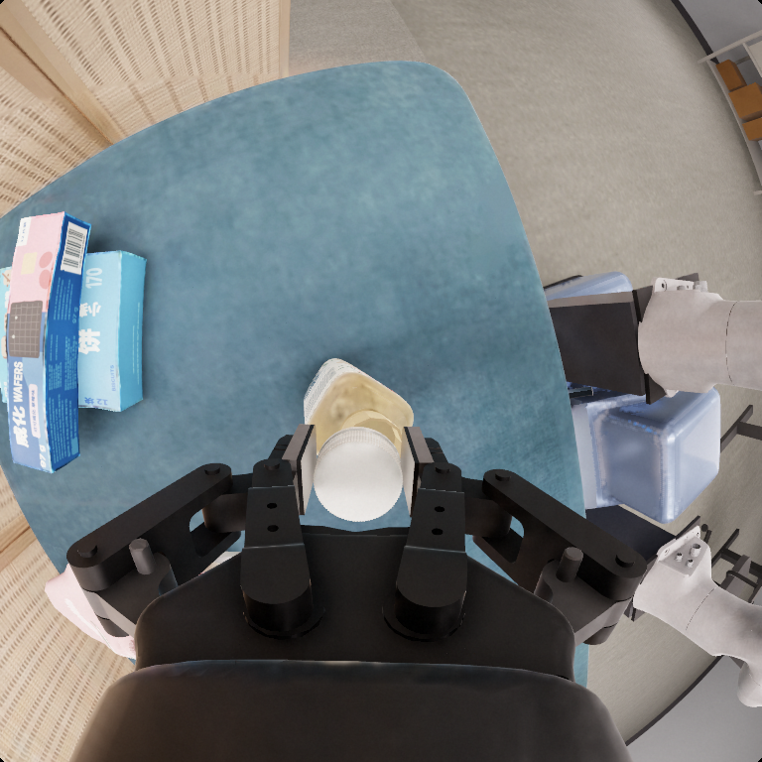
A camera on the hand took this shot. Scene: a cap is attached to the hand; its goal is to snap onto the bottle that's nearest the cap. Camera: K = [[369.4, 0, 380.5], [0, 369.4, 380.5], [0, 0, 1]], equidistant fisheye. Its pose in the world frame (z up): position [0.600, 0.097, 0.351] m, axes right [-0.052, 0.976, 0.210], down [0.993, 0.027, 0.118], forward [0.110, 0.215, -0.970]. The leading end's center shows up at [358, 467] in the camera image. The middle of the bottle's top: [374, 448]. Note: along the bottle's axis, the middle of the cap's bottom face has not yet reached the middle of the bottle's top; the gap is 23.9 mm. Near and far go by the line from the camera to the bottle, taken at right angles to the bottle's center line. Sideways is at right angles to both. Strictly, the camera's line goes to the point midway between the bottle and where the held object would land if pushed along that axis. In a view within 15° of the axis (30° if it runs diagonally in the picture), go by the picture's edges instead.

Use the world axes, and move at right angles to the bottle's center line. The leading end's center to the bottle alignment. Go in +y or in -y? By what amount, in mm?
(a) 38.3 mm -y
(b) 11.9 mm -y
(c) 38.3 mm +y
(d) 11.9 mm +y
d
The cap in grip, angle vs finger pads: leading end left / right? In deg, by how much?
0°
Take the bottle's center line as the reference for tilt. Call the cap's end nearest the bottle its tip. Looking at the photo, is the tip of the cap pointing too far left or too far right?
It's pointing too far right.
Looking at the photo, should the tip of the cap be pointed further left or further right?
It should be pointed further left.
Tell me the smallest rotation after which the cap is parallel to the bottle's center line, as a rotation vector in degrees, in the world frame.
[-9, 0, 0]
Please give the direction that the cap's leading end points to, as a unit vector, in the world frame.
[-0.01, 0.16, -0.99]
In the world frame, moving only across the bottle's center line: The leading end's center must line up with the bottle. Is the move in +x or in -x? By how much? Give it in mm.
-x, 1.7 mm
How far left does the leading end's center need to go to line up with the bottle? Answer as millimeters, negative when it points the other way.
-11.1
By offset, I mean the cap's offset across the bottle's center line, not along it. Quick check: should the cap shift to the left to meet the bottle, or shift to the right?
It should shift to the right.
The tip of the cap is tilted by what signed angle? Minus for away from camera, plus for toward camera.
-4°
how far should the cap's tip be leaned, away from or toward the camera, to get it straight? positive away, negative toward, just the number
-4°
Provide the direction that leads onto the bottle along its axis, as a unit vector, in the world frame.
[0.00, 0.00, -1.00]
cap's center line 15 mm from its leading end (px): [358, 479]
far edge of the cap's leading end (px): [377, 501]
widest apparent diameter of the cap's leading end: 84 px
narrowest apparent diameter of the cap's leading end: 78 px
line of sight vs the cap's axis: 20°
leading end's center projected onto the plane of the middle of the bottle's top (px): [351, 451]
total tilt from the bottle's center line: 9°
